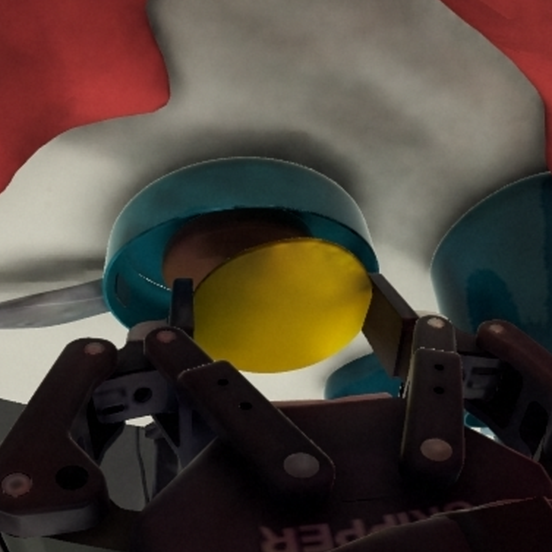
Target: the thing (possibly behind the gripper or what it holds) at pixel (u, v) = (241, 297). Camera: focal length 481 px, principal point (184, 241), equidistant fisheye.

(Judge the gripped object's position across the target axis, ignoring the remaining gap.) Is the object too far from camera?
No
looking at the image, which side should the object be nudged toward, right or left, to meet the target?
left
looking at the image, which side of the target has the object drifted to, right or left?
right
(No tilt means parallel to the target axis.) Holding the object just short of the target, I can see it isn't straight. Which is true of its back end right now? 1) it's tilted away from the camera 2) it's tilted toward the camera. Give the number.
2
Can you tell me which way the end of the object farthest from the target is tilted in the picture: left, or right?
Right
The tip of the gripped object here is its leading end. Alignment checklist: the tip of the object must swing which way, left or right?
right
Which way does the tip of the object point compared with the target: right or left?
Left
